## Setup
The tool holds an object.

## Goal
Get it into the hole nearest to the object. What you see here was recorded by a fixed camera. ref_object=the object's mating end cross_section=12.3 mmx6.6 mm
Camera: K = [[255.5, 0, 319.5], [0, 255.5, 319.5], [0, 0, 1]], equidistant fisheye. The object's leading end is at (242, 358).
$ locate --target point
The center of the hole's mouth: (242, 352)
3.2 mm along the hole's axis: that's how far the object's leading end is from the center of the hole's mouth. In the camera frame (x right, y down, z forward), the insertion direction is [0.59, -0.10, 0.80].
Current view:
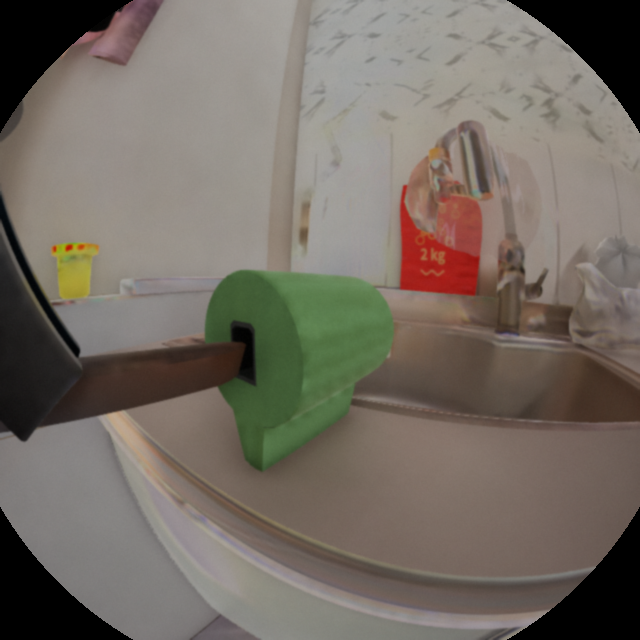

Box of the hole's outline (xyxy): [232, 325, 254, 379]
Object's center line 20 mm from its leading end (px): (181, 370)
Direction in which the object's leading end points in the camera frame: [0.60, -0.06, 0.80]
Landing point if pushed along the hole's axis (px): (250, 356)
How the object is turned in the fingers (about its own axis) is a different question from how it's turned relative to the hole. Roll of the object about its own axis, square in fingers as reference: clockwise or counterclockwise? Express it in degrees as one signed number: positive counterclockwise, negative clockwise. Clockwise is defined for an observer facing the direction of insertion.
-24
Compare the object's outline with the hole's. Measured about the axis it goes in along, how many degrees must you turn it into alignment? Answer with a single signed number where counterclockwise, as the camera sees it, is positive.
+23 degrees
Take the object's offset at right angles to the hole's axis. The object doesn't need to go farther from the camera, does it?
Yes, it does.
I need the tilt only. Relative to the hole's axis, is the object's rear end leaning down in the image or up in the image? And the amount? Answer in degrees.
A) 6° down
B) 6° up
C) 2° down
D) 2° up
D
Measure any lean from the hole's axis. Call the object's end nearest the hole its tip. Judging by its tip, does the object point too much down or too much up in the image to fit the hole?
down
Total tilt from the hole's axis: 2°
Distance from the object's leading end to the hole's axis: 4.2 mm
